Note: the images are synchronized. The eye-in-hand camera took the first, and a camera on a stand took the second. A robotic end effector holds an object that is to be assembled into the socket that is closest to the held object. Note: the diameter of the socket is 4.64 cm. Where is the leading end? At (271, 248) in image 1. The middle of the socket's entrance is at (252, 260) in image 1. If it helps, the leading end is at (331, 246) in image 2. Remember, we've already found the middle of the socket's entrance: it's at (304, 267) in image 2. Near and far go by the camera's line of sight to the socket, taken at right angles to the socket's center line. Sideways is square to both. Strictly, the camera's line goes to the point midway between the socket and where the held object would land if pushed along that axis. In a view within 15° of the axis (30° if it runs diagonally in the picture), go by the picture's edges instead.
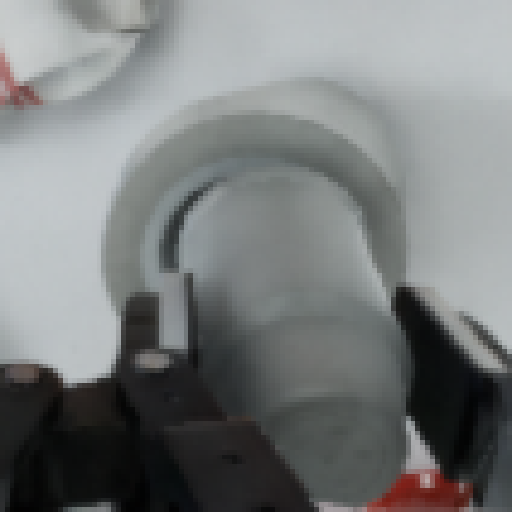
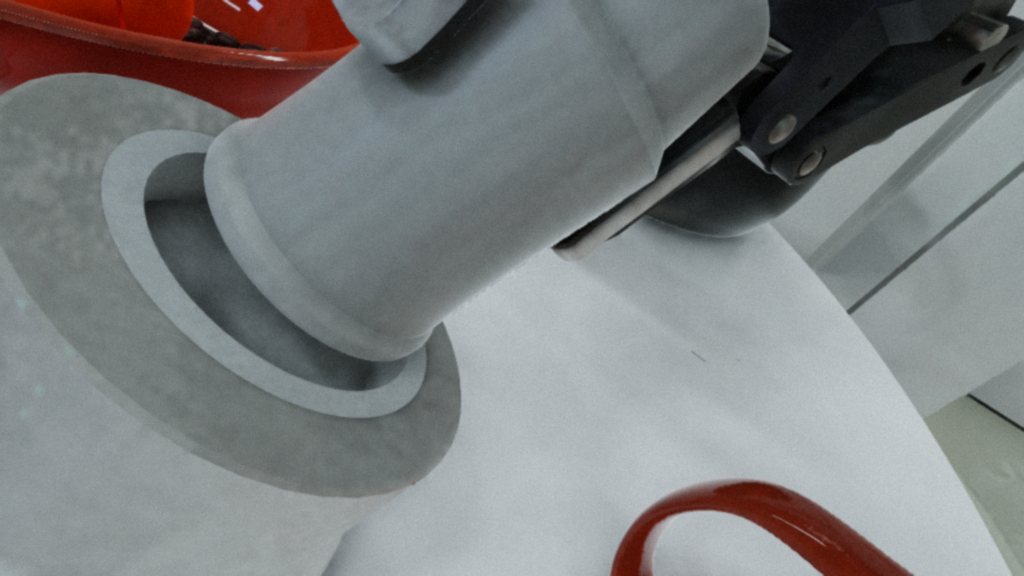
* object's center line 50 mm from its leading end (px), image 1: (302, 378)
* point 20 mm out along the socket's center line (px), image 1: (258, 296)
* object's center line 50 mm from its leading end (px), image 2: (580, 62)
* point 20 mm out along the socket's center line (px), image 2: (392, 187)
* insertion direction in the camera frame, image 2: [-0.77, 0.60, 0.24]
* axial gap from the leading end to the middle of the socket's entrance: 2.8 mm
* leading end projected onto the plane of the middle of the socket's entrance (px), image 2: (320, 256)
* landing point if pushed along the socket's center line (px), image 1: (270, 244)
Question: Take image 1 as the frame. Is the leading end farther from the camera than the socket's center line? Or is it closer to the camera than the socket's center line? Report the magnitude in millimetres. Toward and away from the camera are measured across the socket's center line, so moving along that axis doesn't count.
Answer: closer, 3.5 mm
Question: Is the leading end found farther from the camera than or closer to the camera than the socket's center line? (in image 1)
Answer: closer
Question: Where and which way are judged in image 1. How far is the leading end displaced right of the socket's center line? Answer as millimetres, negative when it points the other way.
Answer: 5.3
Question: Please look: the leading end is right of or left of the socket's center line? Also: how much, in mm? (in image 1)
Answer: right, 5.3 mm
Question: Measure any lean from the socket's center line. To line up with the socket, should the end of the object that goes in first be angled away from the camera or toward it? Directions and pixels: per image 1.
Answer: away
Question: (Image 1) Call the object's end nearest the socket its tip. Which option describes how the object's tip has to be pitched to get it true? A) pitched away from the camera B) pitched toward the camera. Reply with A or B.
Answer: A
